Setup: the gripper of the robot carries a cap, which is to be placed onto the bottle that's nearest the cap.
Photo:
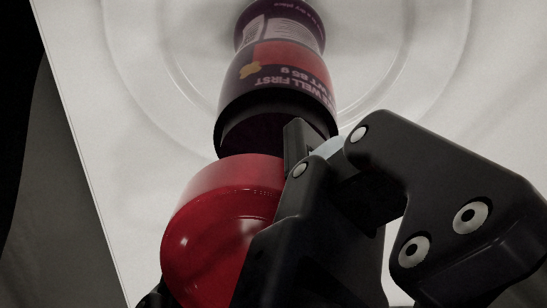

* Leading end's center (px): (254,225)
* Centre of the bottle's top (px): (275,159)
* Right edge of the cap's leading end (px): (334,231)
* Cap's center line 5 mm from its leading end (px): (253,234)
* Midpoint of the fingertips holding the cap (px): (255,186)
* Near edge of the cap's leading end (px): (258,153)
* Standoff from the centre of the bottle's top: 38 mm
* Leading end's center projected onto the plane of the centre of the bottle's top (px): (260,151)
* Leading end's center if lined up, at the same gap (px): (272,234)
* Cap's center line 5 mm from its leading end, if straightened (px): (253,237)
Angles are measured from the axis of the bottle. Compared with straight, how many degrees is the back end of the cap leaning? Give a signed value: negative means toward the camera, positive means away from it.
-13°
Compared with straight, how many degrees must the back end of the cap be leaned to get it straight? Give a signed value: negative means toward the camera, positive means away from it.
+13°
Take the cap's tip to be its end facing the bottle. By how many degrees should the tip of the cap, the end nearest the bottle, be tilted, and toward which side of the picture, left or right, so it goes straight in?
2° to the left
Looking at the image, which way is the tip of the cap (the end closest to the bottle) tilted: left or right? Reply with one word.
right
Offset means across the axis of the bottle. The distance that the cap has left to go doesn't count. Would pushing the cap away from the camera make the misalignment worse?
No
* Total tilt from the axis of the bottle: 13 deg
